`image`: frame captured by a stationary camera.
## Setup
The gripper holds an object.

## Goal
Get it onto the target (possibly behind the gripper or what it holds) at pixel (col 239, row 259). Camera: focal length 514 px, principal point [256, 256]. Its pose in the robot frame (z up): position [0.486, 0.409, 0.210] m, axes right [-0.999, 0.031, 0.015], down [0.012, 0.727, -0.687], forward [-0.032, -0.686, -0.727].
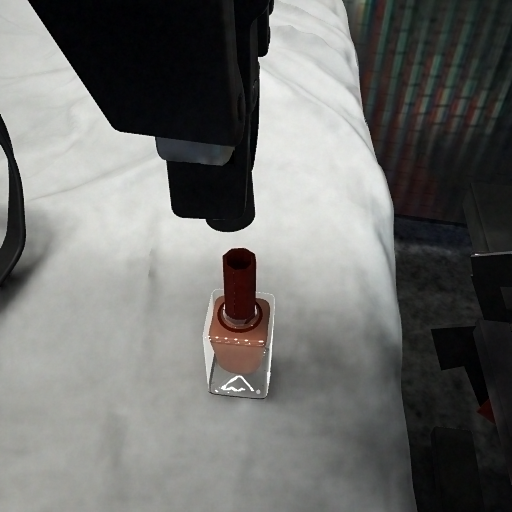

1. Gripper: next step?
Tilt the object's upper end 5° to the right, pivoting on its lower end. Shift the object 2.8 mm to the right and 2.3 mm nearer to the camera. Then push it straight on.
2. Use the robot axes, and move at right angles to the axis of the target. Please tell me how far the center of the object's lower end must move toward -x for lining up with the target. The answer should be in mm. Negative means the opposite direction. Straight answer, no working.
2.8
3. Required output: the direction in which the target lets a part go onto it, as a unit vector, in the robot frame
[0.00, 0.00, -1.00]
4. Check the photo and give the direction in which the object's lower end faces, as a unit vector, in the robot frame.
[-0.08, 0.02, -1.00]
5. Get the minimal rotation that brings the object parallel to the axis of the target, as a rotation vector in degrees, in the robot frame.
[-1, -5, 0]
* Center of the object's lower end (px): [230, 215]
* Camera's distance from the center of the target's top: 18.4 cm
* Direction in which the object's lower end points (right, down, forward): [0.06, 0.70, 0.72]
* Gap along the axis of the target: 19.3 mm
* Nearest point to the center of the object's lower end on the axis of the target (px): [238, 220]
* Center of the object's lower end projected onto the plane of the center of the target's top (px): [231, 255]
